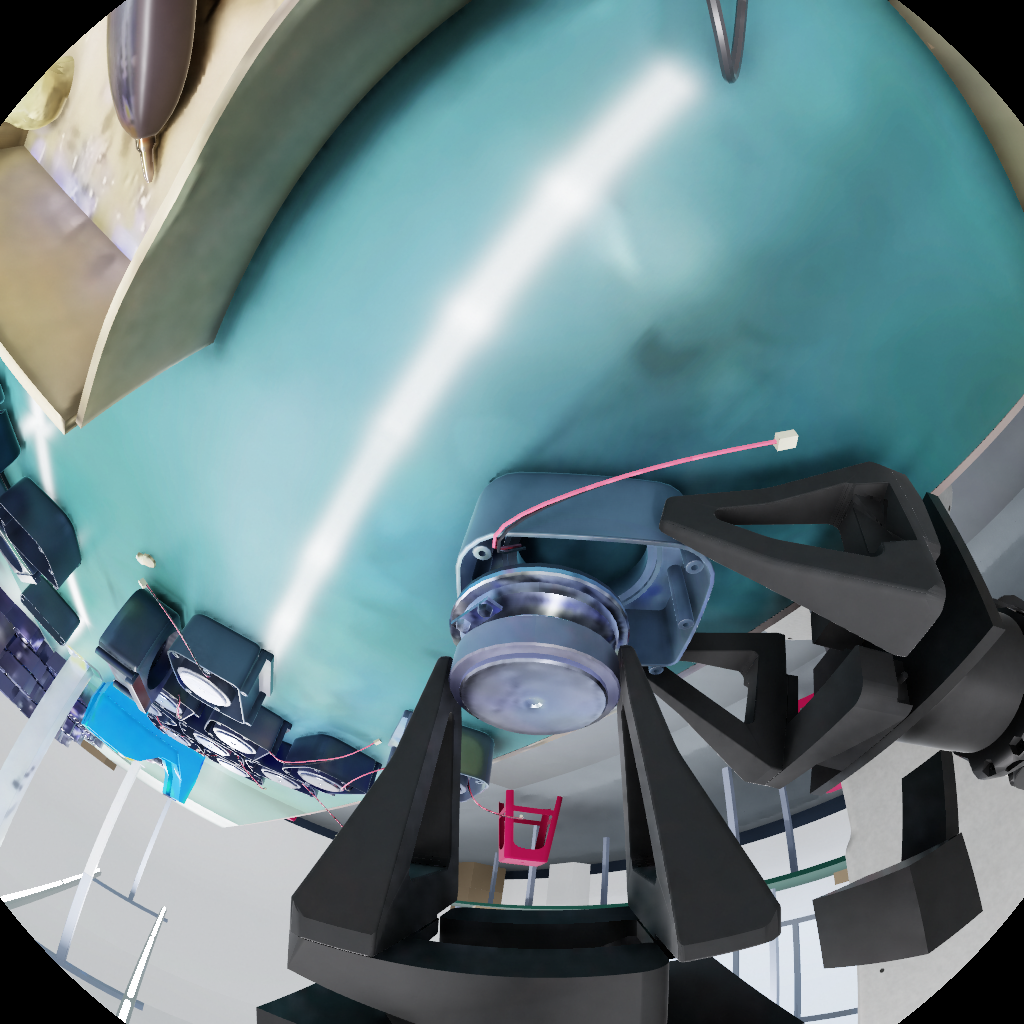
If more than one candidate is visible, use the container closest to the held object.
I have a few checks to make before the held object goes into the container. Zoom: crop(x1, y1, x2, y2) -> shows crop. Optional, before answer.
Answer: crop(310, 380, 820, 890)
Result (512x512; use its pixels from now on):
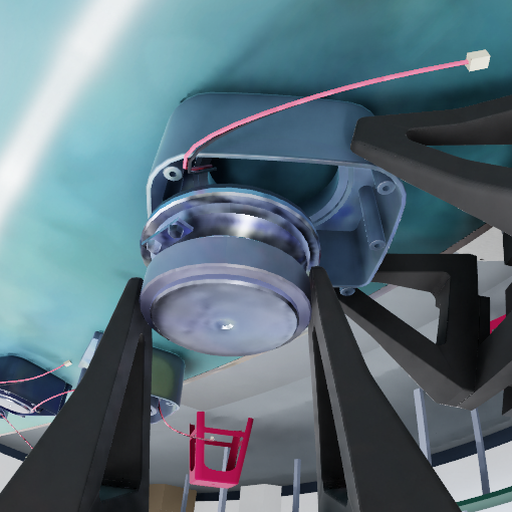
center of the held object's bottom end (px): (230, 249)
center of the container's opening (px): (273, 230)
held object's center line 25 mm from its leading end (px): (224, 321)
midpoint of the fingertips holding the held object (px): (225, 281)
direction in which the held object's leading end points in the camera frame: [0.11, -0.56, 0.82]
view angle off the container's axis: 49°
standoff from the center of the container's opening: 10 mm
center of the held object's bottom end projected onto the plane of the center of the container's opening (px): (232, 225)
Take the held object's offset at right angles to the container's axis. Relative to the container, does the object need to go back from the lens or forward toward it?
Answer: Back from the lens, 2 mm.
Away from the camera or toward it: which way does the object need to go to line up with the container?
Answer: away
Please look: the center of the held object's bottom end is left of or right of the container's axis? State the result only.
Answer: left
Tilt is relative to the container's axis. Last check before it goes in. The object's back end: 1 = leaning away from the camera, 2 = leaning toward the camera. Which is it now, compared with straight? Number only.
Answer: 2
